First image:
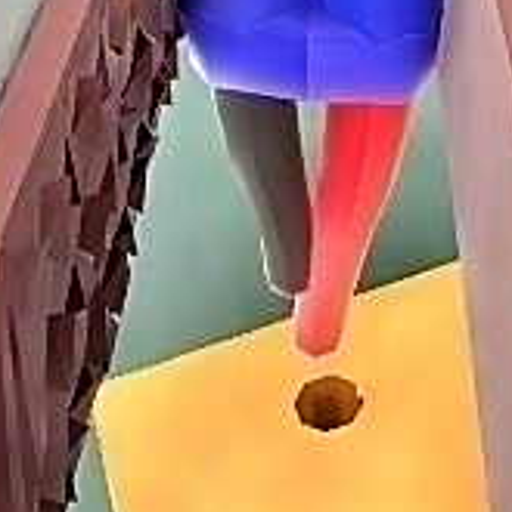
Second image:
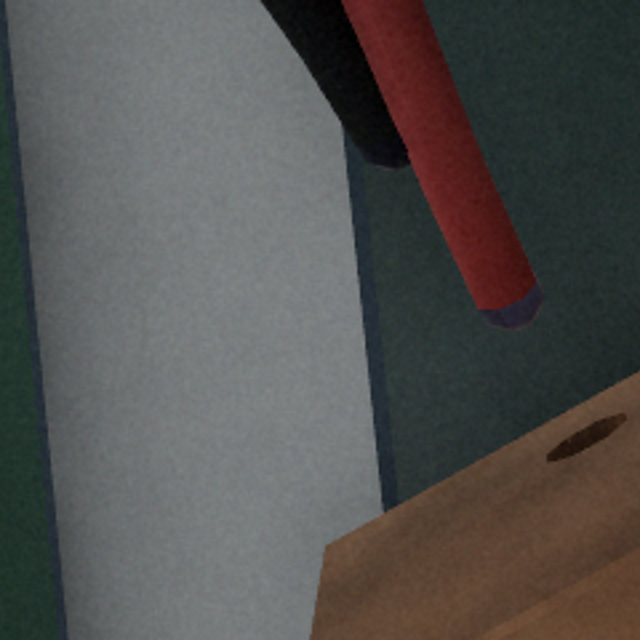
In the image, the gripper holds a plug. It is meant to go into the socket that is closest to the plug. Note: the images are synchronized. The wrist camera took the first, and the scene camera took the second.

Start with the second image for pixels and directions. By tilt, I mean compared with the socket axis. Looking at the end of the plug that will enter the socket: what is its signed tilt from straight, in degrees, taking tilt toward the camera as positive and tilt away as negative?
-19°
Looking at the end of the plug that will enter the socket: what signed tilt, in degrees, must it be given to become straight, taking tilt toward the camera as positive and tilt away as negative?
19°
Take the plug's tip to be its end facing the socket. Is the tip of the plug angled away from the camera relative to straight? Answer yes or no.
yes
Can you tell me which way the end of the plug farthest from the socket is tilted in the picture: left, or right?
Right
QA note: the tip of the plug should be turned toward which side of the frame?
Right
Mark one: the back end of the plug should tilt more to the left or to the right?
left
